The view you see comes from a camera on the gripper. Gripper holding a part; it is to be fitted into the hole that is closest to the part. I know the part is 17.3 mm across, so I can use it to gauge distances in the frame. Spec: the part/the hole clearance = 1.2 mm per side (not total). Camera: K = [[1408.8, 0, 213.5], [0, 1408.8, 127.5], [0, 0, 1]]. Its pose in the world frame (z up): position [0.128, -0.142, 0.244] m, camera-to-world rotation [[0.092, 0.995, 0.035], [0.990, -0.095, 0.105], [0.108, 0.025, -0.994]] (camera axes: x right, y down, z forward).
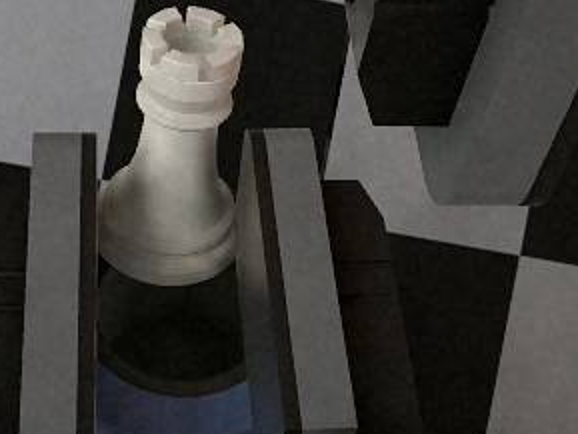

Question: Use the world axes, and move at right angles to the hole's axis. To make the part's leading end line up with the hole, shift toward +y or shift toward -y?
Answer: +y

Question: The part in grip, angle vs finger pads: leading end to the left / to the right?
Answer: left

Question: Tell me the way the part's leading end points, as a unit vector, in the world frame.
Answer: [0.77, -0.13, -0.63]

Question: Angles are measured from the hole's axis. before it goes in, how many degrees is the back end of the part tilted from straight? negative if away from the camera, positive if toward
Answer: -9°

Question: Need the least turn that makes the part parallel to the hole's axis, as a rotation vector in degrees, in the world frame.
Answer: [3, 9, 2]

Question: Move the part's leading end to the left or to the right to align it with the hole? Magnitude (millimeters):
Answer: 3 mm right

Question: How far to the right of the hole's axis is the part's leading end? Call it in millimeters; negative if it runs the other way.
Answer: -3

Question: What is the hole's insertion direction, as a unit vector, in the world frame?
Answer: [0.67, -0.06, -0.74]

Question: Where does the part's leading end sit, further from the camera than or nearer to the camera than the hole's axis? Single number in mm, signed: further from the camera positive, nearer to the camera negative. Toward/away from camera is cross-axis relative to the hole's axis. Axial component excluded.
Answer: 7
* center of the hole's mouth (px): [181, 306]
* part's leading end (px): [165, 235]
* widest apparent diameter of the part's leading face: 149 px
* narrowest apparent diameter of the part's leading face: 104 px
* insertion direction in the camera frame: [-0.07, 0.65, 0.75]
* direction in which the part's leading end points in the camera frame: [-0.12, 0.76, 0.64]
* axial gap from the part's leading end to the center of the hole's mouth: 4 mm
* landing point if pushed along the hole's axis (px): [163, 257]
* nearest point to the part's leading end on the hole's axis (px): [184, 284]
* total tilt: 10 degrees
